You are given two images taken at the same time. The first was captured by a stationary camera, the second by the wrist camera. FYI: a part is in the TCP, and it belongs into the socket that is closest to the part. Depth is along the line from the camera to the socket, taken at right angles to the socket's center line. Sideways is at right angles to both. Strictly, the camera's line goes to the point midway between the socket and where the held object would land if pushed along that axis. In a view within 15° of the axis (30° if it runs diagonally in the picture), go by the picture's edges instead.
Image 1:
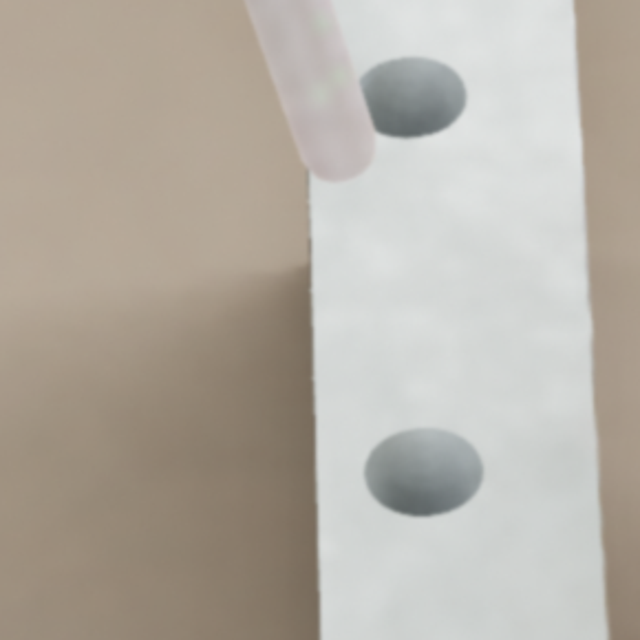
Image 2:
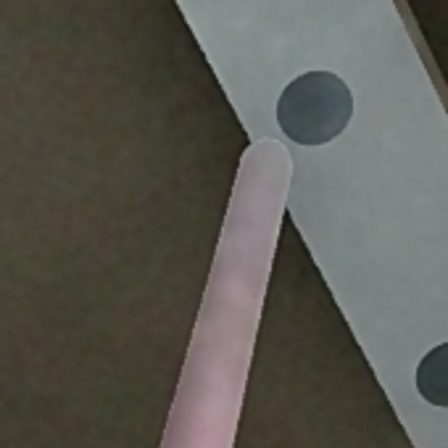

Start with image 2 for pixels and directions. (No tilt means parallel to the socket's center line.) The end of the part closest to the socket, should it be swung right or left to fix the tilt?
It should be swung left.
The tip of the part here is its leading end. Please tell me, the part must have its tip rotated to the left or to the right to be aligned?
To the left.
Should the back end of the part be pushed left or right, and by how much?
Right, 14°
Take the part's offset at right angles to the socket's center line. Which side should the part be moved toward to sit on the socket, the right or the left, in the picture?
right
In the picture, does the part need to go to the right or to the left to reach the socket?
It needs to go to the right.
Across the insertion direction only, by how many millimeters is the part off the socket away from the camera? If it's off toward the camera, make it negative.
-6.9 mm
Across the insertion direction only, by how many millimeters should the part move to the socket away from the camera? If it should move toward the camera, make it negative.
+6.9 mm
